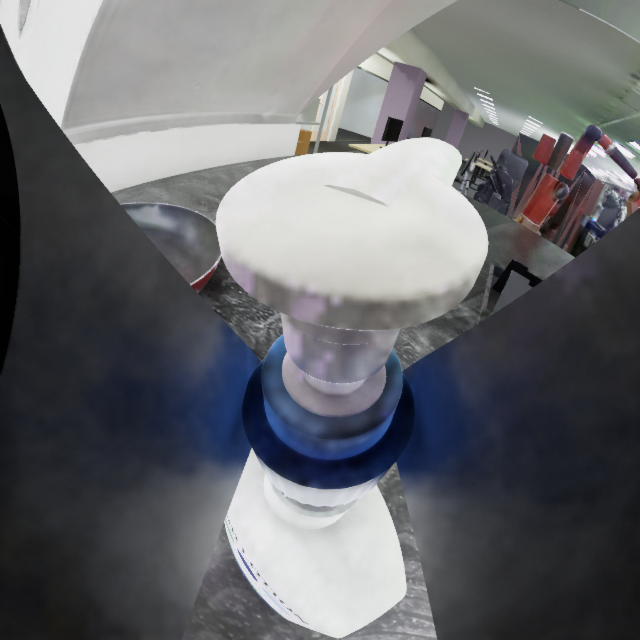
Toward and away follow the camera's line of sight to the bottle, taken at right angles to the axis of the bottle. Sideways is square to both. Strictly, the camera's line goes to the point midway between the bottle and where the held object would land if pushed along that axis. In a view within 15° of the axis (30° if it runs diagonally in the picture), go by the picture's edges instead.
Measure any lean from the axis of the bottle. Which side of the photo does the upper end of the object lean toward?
The left.
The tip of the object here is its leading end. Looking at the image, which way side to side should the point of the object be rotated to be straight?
Left
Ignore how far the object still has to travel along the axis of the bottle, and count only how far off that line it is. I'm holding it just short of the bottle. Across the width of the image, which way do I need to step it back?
To the right.
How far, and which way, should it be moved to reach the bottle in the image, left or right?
1.7 mm right
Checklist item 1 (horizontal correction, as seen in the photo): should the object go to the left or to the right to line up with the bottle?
Right
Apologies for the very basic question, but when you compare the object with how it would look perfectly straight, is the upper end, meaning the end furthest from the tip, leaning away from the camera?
No
